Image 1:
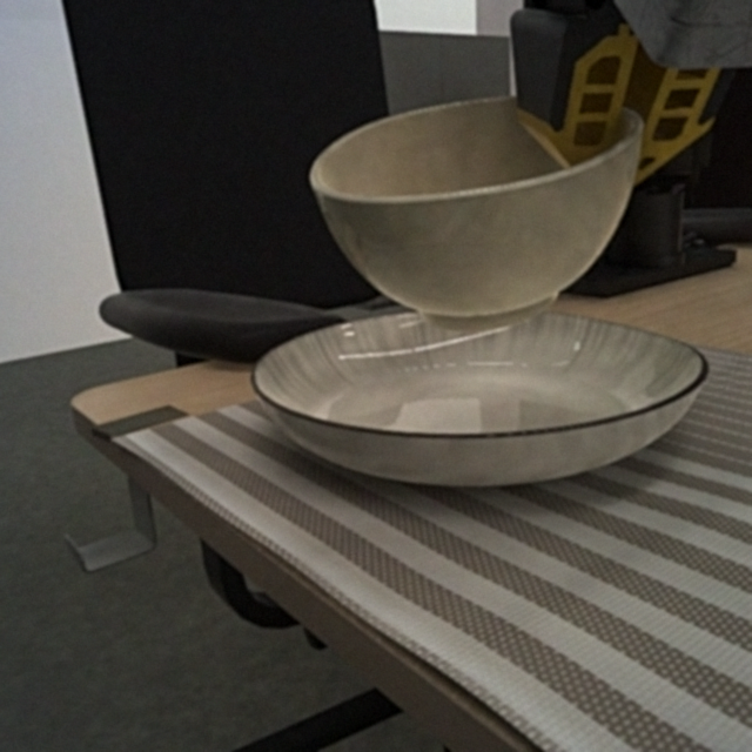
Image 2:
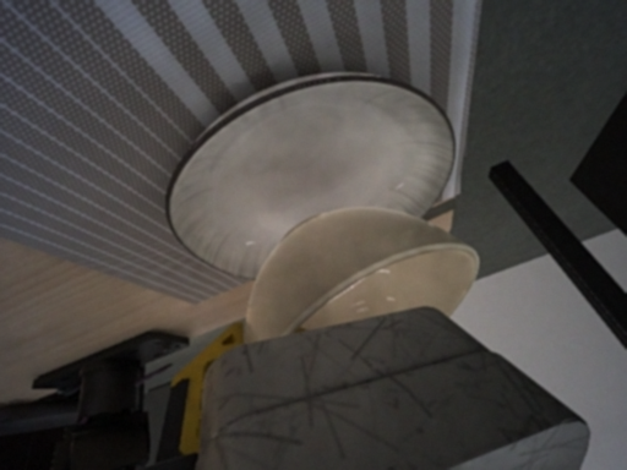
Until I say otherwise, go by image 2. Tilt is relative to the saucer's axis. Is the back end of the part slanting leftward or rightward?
It slants rightward.
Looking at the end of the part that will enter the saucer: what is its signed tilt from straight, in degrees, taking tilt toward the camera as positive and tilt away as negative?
-10°
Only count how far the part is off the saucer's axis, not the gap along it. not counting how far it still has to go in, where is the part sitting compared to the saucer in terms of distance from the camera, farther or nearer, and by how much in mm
farther, 1.6 mm
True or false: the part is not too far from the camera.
False
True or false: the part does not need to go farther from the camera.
True
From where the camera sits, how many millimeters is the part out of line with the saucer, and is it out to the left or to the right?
9.5 mm, to the left
